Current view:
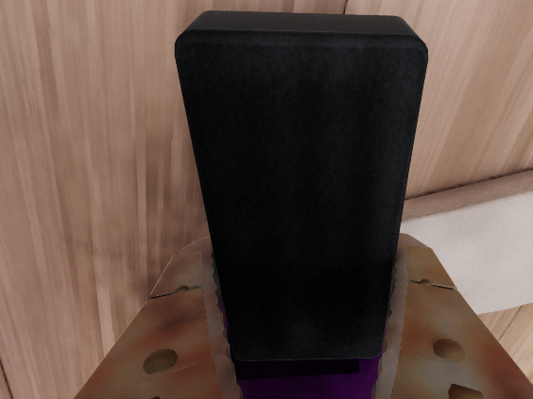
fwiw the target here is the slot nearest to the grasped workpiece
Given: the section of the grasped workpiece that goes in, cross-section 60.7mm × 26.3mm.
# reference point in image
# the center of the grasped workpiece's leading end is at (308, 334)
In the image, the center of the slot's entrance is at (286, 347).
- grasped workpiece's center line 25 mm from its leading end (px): (308, 296)
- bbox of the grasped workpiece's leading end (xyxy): [238, 308, 378, 363]
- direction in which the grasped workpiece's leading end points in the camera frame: [-0.02, 0.82, 0.57]
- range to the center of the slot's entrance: 19.0 cm
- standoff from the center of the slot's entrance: 6.0 mm
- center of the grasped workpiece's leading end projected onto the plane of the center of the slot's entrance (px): (308, 342)

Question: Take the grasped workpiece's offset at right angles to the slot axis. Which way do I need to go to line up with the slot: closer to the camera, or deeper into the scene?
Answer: Closer to the camera.

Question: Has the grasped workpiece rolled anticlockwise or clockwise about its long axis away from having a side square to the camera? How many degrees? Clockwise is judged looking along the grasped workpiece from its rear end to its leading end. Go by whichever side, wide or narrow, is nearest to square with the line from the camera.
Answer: 0 degrees

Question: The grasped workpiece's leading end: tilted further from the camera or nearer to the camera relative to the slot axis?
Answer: further

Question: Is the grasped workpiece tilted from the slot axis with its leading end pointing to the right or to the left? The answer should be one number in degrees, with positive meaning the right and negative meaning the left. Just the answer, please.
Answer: 0

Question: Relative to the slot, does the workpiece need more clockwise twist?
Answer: No.

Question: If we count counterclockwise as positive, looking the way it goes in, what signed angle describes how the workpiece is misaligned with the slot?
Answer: -2°
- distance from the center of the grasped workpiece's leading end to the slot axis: 10.1 mm
